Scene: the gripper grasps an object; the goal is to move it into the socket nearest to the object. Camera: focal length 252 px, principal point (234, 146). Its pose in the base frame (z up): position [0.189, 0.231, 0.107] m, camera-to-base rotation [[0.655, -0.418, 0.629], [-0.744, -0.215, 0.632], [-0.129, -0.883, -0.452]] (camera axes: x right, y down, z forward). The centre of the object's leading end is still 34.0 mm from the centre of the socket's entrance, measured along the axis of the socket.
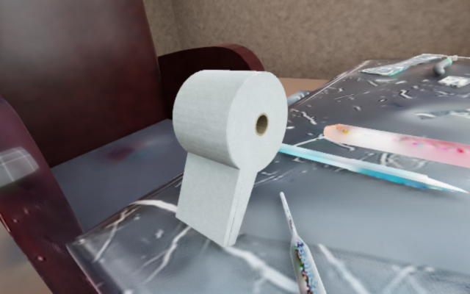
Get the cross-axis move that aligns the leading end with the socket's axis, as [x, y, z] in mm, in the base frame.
[1.6, 0.0, -3.5]
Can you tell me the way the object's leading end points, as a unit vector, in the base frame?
[0.01, 1.00, -0.01]
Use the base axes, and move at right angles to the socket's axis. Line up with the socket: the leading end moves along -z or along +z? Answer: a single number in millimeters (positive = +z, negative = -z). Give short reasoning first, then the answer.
Move toward the bottom of the picture ≈ 2.4 mm, along [-0.45, -0.01, -0.89]
Move to the far side ≈ 3.0 mm, along [0.89, 0.01, -0.45]
z: 2.4 × -0.89 + 3.0 × -0.45 = -3.5 mm
Answer: -3.5
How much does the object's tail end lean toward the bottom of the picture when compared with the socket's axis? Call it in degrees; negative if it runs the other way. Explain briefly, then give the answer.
Leading end at (325, 130)
30 mm back along its center line: (410, 145)
If it were straight, that would be at (410, 145)
The difference has a component of 0.2 px toward the bottom of the picture
At about 2.95 px/mm, that's 0.2 / 2.95 = 0.1 mm
Its tail end leans asin(0.1 / 30) = 0° that way
Answer: 0
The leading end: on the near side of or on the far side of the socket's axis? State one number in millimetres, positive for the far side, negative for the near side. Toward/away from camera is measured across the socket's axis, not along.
-3.0
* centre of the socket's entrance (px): (261, 124)
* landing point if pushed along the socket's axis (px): (259, 119)
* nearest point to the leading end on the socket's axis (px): (326, 136)
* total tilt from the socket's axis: 1°
